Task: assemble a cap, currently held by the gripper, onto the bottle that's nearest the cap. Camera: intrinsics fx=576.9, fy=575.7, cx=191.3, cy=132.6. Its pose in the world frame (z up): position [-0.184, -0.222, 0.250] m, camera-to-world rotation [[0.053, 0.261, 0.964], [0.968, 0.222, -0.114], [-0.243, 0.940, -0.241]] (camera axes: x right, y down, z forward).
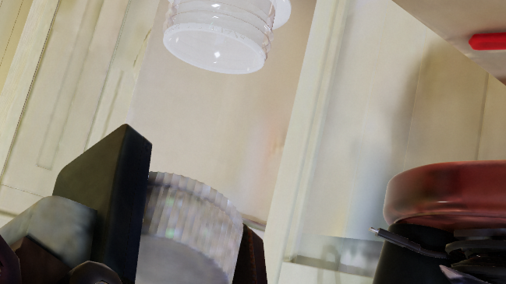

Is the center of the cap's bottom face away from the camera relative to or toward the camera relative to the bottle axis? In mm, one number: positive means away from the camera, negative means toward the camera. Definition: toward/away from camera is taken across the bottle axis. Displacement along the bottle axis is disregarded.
-3
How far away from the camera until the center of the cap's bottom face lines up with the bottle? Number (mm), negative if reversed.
3
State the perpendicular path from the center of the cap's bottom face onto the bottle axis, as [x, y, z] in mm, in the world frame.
[3.3, -1.1, 0.0]
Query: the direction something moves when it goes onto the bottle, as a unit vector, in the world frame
[0.00, 0.00, -1.00]
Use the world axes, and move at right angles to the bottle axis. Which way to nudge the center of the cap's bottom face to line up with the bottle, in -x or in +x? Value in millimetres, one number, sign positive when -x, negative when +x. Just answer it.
-3
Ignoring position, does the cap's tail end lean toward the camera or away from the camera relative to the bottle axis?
Toward
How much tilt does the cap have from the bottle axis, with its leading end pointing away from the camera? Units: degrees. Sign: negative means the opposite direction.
26
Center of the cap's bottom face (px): [174, 214]
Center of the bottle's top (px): [212, 53]
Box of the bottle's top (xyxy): [163, 27, 264, 74]
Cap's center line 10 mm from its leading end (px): [163, 254]
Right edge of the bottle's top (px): [263, 66]
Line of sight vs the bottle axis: 68°
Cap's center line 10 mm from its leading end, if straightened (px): [162, 259]
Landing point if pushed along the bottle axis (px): [217, 48]
